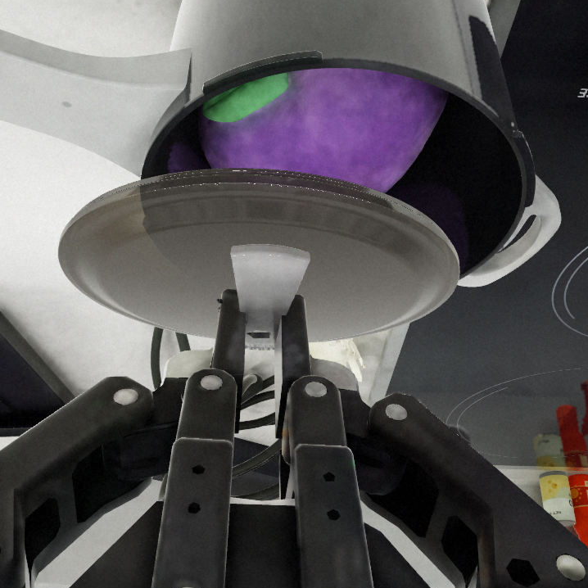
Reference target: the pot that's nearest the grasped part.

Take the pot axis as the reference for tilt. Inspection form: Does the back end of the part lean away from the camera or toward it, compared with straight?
The back end leans 10° away from the camera.
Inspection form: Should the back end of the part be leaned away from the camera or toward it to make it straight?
The back end should be leaned 10° toward the camera.
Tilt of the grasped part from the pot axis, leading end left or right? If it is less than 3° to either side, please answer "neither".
neither
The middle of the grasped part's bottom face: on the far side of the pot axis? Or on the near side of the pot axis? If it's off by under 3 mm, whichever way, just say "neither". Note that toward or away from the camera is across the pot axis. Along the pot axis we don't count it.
Far side
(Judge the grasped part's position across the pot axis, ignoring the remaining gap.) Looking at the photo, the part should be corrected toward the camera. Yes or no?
Yes
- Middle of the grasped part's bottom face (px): (262, 268)
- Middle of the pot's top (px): (333, 214)
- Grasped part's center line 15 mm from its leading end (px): (260, 316)
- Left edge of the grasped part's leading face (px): (72, 262)
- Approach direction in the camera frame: [0.01, -0.86, 0.51]
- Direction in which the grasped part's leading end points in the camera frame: [0.02, -0.94, 0.35]
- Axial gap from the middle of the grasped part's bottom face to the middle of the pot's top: 16.6 mm
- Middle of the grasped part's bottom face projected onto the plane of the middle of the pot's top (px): (264, 223)
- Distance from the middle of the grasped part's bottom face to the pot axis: 21.1 mm
